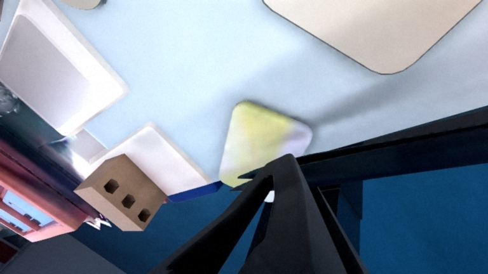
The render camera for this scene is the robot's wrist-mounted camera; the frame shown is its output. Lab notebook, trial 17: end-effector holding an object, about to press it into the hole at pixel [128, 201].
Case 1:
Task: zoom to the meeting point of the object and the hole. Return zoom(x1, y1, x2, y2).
zoom(20, 4, 290, 274)
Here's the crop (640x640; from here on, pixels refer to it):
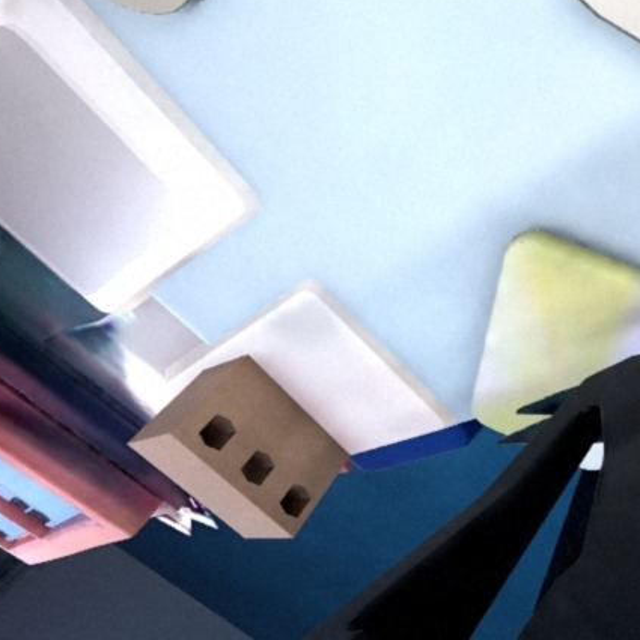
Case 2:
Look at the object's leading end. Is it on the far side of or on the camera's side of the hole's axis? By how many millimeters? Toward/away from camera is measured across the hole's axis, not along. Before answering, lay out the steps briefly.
Leading end at x=508, y=426, hole at x=258, y=467
Gap along the axis ≈ 151.8 mm
Pushed straight in, it lands at x=214, y=469
Its miss has a component of 43.8 px towards the camera
Scale that way ≈ 2.5 px/mm
Offset = 43.8 / 2.5 = 17.5 mm
So: Camera's side, 17.5 mm
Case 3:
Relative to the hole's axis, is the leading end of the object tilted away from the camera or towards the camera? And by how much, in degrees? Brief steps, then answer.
If it were straight, the object would be seen about 50° from end-on
It's seen about 38° from end-on
Its tail end leans 50 - 38 = 12° towards the camera, so its leading end points away from the camera
So: Away, 12°
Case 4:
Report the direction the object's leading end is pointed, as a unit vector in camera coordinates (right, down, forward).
[-0.64, 0.24, 0.73]
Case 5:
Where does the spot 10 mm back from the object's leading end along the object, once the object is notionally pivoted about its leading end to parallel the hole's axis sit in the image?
x=541, y=421
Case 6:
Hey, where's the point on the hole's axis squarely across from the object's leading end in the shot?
x=551, y=428
